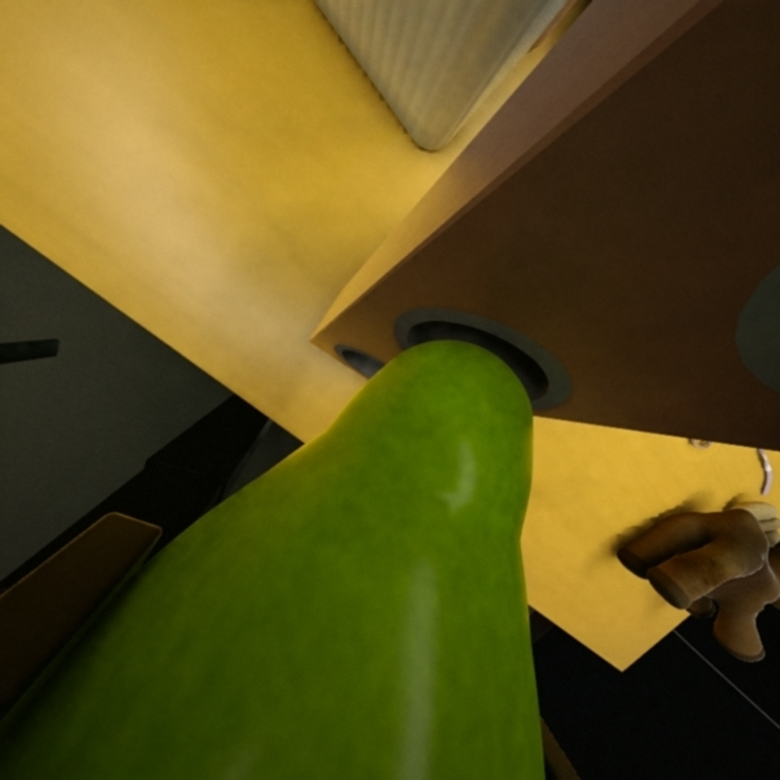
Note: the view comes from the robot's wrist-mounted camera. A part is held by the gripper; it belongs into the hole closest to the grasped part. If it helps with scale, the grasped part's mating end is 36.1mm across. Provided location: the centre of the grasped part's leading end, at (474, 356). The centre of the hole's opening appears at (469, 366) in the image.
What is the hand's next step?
Shift the part 13.4 mm away from the camera. Then guide it straight in.
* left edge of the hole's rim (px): (406, 339)
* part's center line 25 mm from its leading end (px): (420, 466)
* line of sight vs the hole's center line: 67 deg
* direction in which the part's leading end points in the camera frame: [0.47, -0.86, 0.19]
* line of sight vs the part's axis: 64 deg
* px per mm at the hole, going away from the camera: 1.6
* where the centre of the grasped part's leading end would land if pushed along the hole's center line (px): (480, 343)
